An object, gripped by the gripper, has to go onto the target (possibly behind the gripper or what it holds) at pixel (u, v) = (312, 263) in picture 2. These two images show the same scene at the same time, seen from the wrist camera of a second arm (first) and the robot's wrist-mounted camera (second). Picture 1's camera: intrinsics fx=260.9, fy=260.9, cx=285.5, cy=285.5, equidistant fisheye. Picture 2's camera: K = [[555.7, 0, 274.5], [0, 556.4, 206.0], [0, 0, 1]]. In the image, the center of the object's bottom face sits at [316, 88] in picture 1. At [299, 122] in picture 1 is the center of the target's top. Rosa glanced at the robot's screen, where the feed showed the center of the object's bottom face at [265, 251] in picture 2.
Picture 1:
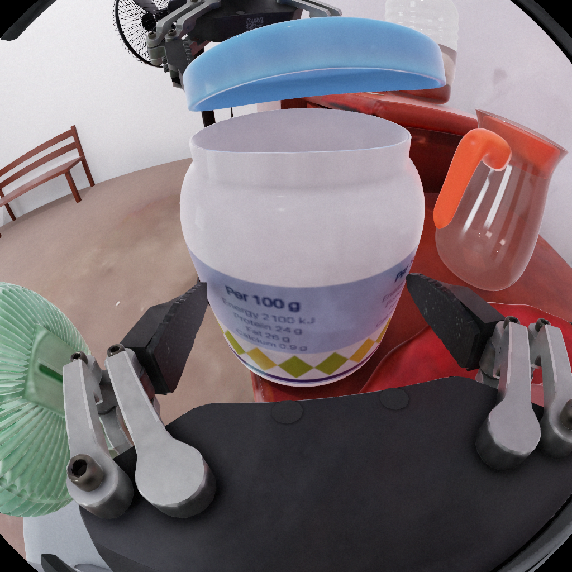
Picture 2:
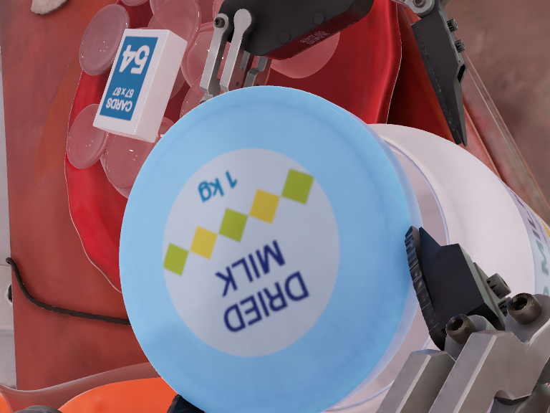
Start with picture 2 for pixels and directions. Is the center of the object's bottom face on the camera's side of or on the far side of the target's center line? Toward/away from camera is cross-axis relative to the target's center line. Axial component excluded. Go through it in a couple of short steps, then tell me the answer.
Picture 2: leading end at [265, 251], target at [312, 263]
Picture 1: leading end at [316, 88], target at [299, 122]
Let g be the gap along the axis, d the offset away from picture 2's camera, and s the offset downward in picture 2
s ≈ 0.3 mm
In picture 2 it looks 17.6 mm out along the axis: 0.55 g + 0.83 d = 17.6
In picture 1 it looks 17.3 mm out along the axis: 0.98 g - 0.07 d + 0.17 s = 17.3
Solving: g = 18.3 mm, d = 9.1 mm
Answer: Far side
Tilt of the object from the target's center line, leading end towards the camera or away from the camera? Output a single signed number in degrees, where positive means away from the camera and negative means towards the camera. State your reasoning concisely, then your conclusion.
Leading end at [265, 251]
10 mm back along its center line: [251, 250]
If it were straight, that would be at [248, 247]
The difference has a component of 3.5 px towards the camera
At about 2.15 px/mm, that's 3.5 / 2.15 = 1.6 mm
Its rear end leans asin(1.6 / 10) = 9° that way, so its leading end points away from the camera
Answer: 9
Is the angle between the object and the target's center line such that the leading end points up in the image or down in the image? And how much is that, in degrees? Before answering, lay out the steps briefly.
Leading end at [265, 251]
10 mm back along its center line: [251, 250]
If it were straight, that would be at [248, 247]
The difference has a component of 3.0 px down in the image
At about 2.82 px/mm, that's 3.0 / 2.82 = 1.1 mm
Its rear end leans asin(1.1 / 10) = 6° that way, so its leading end points up in the image
Answer: 6 degrees up
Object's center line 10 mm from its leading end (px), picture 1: [312, 69]
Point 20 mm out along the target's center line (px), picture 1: [297, 84]
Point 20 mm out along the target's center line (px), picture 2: [282, 254]
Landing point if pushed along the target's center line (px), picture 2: [293, 258]
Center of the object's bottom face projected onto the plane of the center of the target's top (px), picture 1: [316, 123]
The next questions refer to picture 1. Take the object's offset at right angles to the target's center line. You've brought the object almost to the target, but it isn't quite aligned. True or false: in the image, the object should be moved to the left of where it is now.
True
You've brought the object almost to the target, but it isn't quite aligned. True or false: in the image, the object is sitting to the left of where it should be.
False
